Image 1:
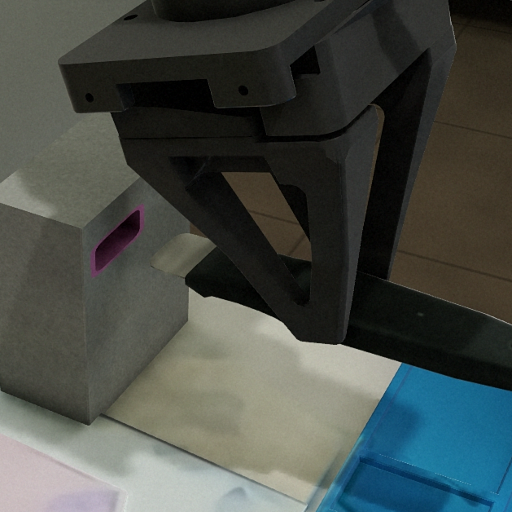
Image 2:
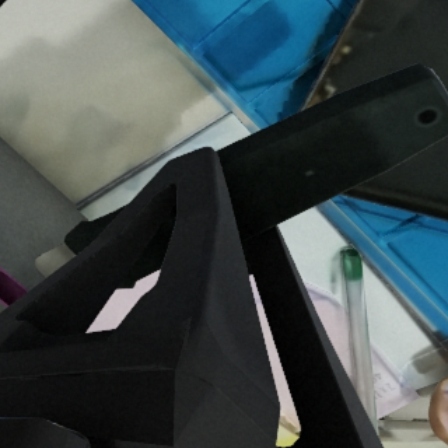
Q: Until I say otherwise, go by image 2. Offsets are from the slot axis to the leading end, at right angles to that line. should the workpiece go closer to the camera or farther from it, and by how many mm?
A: farther from the camera, 1.9 mm
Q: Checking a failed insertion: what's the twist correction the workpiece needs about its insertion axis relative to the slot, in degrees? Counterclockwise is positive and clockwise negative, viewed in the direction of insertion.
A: -2°
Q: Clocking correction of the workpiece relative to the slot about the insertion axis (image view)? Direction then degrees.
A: CW 2 deg
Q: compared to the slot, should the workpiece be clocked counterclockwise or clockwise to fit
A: clockwise
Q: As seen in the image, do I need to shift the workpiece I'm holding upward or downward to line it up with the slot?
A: downward
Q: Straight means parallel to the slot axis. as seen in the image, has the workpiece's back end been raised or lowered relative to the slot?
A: it's been lowered.
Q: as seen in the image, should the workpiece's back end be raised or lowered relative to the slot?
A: it should be raised.
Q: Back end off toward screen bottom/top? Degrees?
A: Toward screen bottom, 6°
